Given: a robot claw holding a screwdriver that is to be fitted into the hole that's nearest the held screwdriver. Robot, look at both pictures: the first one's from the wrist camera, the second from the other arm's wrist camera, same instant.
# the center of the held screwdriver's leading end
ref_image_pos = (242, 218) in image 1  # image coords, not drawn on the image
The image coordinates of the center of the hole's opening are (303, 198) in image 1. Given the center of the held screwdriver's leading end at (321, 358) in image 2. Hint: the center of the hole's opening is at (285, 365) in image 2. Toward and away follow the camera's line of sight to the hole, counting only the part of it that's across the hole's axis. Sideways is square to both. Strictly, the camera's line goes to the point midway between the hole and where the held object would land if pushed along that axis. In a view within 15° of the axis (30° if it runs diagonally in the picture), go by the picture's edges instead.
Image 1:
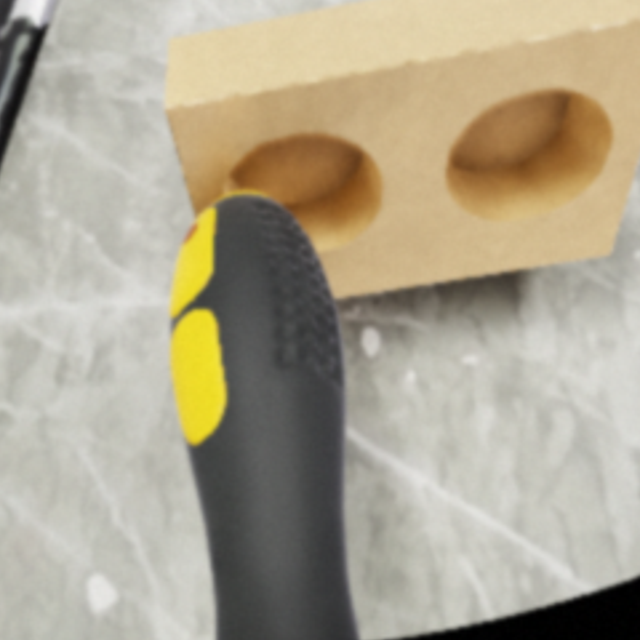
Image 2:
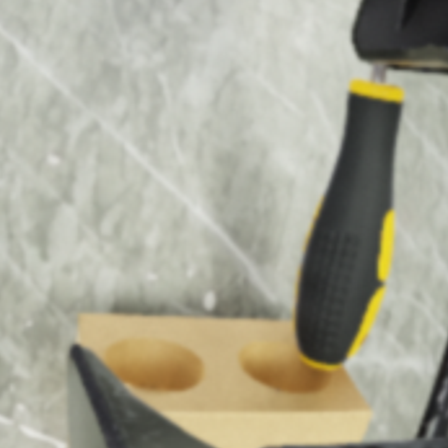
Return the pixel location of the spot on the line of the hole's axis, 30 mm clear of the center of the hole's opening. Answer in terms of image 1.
(322, 288)
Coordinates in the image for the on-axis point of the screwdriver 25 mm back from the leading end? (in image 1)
(250, 296)
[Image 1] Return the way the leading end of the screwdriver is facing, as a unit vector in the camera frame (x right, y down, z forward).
[-0.06, -0.71, 0.70]
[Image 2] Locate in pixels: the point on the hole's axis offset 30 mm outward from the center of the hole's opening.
(305, 293)
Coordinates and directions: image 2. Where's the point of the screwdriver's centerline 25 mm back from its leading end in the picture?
(337, 298)
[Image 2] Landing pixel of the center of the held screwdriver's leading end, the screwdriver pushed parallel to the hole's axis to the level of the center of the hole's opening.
(318, 365)
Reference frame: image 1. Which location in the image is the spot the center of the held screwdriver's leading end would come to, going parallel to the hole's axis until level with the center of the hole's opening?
(242, 210)
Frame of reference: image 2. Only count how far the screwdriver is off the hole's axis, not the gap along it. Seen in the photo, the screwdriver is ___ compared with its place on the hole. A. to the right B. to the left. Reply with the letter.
A
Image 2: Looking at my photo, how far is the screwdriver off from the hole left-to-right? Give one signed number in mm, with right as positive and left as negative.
+12.4 mm
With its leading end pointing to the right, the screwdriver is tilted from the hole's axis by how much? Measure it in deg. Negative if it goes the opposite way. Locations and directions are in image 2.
1
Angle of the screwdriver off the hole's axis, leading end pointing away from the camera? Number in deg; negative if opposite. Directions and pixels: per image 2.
-1
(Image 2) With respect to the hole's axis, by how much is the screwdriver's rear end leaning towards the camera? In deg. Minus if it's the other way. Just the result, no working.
-1
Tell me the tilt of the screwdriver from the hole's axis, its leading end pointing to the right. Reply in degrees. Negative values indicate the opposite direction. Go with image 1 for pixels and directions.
0
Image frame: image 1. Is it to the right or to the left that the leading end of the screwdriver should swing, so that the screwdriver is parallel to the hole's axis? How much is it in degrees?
0°
